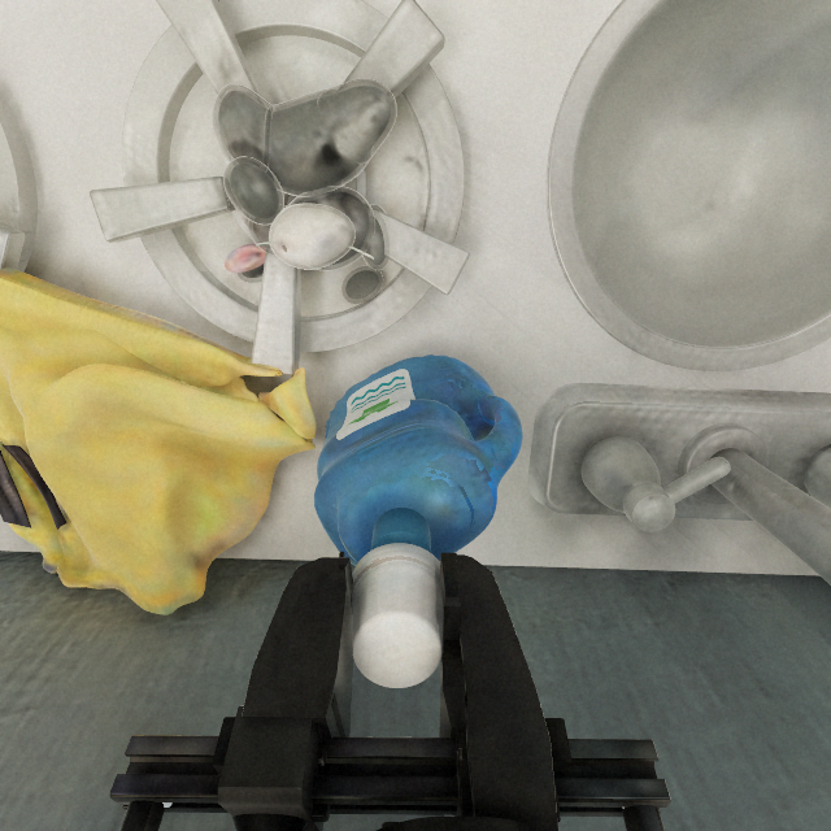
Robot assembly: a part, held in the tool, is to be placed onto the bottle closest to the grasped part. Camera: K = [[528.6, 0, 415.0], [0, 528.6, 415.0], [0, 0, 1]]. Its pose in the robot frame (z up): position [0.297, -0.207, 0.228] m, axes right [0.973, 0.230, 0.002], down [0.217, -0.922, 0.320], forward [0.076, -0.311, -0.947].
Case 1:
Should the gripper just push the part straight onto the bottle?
Not yet. Tilt the part's rear end 4° away from the camera, pivoting on its leading end. Move the part 7.1 mm towards the camera. Then slide it straight on.
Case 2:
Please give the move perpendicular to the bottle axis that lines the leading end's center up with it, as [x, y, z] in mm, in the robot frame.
[-1.3, 7.0, 0.0]
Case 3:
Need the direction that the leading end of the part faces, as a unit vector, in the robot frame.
[0.01, -0.07, -1.00]
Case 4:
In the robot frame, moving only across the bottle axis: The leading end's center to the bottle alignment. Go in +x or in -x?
-x
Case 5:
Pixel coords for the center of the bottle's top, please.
[400, 558]
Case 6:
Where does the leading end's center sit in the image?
[399, 586]
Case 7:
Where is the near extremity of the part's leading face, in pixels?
[401, 541]
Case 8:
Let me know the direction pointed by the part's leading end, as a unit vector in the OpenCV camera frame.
[-0.01, -0.25, 0.97]
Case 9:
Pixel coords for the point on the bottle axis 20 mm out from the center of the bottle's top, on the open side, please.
[398, 612]
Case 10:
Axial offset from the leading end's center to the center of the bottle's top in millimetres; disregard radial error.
1.5 mm
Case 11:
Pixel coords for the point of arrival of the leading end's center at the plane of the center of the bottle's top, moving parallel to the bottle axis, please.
[399, 583]
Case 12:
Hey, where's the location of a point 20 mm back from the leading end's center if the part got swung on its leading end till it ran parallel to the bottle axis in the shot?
[396, 644]
